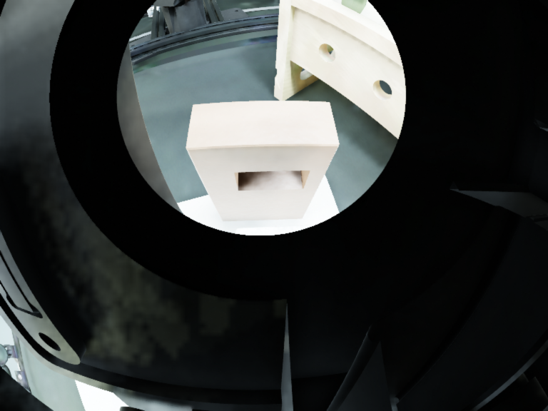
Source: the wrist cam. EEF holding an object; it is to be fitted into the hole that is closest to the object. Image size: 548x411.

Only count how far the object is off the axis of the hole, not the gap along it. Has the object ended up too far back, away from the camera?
No
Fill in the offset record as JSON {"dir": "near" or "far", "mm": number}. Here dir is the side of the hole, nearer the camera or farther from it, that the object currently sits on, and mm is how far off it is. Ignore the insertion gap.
{"dir": "near", "mm": 3.4}
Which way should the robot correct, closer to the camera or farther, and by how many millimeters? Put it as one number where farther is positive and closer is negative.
+3.4 mm
